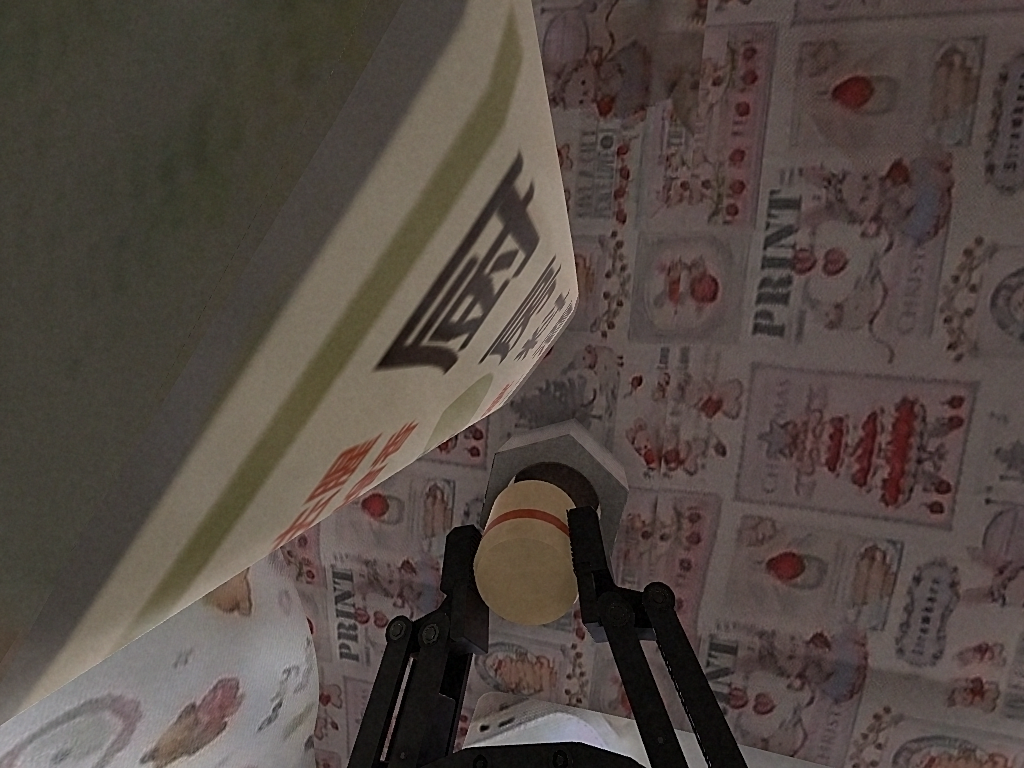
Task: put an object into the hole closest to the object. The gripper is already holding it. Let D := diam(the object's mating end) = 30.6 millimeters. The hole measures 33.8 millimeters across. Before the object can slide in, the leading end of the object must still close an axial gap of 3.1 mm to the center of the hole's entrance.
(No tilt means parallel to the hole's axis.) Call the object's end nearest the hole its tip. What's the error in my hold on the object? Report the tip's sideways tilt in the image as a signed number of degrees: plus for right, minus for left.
-7°
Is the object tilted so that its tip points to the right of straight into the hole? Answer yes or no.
no
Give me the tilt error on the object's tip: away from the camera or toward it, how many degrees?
Toward the camera, 9°
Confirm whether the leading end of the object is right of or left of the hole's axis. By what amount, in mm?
4.1 mm left
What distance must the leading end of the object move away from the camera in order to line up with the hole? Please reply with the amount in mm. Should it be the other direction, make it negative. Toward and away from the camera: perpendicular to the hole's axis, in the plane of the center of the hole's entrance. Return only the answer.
-4.3
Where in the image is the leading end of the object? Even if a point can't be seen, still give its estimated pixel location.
x=534, y=519
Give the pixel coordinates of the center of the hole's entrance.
x=550, y=509
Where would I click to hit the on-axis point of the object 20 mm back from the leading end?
x=529, y=557
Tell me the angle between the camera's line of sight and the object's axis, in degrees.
33
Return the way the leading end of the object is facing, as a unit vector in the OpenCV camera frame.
[0.13, -0.25, 0.96]
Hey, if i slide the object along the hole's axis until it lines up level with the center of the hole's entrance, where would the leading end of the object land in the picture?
x=535, y=516
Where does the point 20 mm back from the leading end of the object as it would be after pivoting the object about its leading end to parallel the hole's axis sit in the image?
x=524, y=545
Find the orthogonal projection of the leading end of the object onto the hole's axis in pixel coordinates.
x=549, y=512
